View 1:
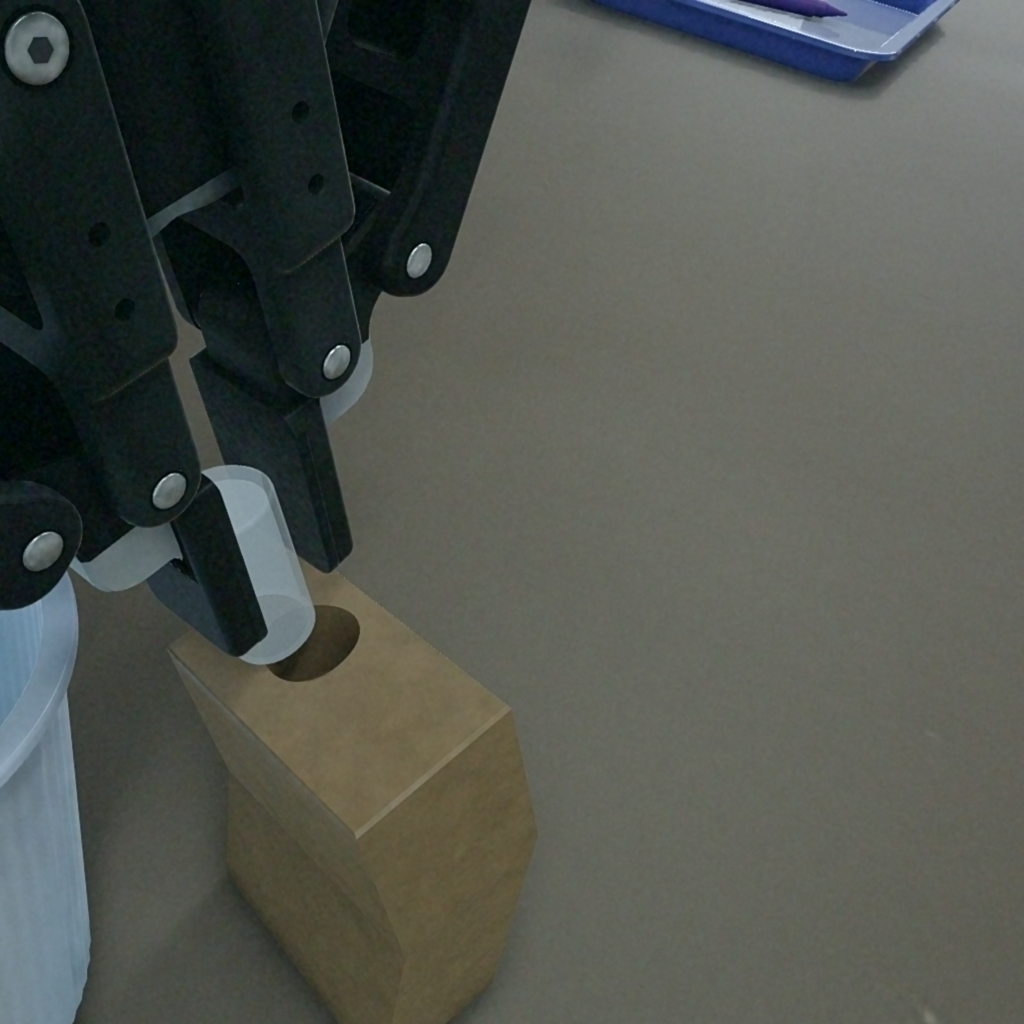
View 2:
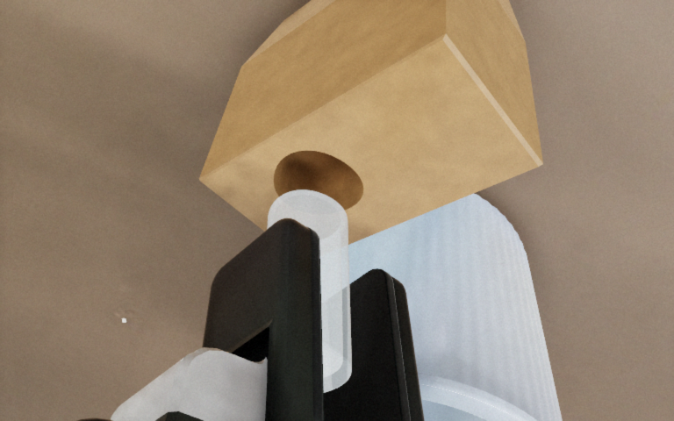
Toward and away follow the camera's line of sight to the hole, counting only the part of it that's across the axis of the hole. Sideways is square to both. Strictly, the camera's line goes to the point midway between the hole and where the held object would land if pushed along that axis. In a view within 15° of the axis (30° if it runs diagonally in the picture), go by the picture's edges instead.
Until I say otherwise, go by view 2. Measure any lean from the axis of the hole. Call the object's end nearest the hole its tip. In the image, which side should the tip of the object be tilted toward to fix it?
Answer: Right
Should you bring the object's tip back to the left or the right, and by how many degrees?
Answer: The right, 8°
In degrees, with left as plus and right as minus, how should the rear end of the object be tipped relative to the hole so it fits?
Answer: +8°
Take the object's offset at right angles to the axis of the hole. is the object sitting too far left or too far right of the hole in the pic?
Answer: too far left
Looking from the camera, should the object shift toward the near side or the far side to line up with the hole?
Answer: Near side
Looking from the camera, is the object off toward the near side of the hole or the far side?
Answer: Far side
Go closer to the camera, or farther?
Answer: Closer.
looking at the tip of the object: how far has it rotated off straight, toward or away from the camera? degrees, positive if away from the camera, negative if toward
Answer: +6°
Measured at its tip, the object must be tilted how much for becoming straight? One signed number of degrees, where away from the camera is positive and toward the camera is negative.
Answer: -6°
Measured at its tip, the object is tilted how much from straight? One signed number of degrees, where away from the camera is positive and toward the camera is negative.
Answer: +6°
